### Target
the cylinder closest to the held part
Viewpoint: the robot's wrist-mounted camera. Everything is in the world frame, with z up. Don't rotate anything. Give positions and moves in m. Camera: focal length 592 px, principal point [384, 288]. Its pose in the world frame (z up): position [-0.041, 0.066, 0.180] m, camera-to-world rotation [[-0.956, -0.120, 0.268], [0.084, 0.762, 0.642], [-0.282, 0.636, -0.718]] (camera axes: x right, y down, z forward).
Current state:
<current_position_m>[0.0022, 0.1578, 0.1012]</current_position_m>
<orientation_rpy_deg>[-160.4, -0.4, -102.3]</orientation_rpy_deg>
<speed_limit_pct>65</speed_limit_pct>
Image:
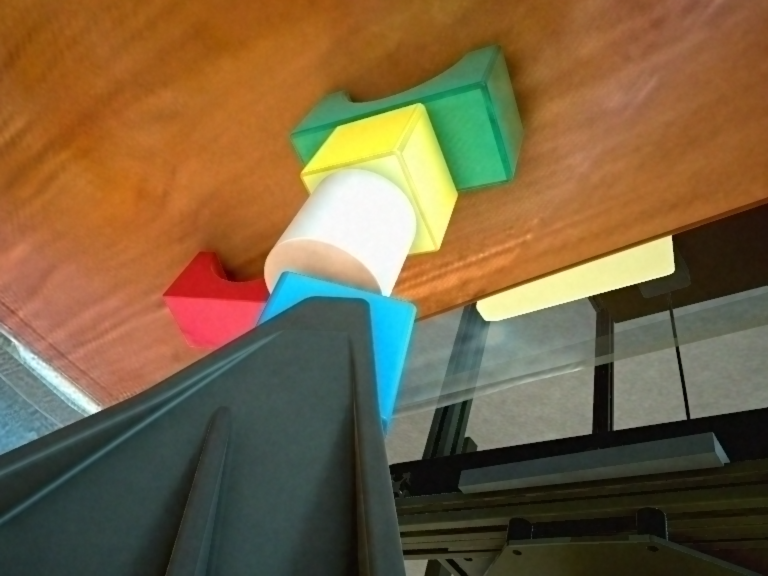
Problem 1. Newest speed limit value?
65%
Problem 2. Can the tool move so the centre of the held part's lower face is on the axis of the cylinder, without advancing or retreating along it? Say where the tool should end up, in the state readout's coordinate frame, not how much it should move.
[0.0081, 0.1513, 0.1012]
